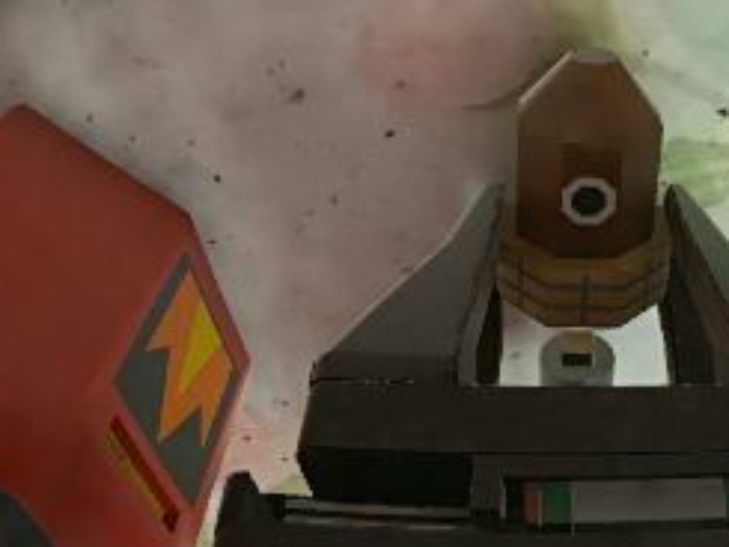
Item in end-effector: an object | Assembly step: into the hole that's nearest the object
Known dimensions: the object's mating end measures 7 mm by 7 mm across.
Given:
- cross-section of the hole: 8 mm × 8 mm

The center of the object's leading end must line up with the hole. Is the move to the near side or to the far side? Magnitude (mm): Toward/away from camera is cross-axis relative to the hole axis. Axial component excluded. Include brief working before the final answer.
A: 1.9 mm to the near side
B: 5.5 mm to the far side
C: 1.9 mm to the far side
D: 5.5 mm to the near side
Leading end at [577, 343], hole at [577, 355]
Gap along the axis ≈ 8.8 mm
Pushed straight in, it lands at [576, 371]
Its miss has a component of 15.3 px to the near side
Scale that way ≈ 2.78 px/mm
Offset = 15.3 / 2.78 = 5.5 mm
Answer: B
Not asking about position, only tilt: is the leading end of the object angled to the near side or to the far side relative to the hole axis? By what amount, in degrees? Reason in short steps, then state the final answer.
Leading end at [577, 343]
50 mm back along its center line: [587, 149]
If it were straight, that would be at [585, 153]
The difference has a component of 4.1 px to the far side
At about 2.34 px/mm, that's 4.1 / 2.34 = 1.8 mm
Its rear end leans asin(1.8 / 50) = 2° that way, so its leading end points to the near side
Answer: 2° to the near side
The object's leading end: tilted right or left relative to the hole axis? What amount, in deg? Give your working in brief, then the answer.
Leading end at [577, 343]
50 mm back along its center line: [587, 149]
If it were straight, that would be at [585, 153]
The difference has a component of 2.5 px right
At about 5.01 px/mm, that's 2.5 / 5.01 = 0.5 mm
Its rear end leans asin(0.5 / 50) = 1° that way, so its leading end points left
Answer: 1° left
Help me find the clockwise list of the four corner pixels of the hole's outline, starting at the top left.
[560, 345], [592, 345], [594, 366], [561, 367]
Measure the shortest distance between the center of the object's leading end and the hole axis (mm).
5.5
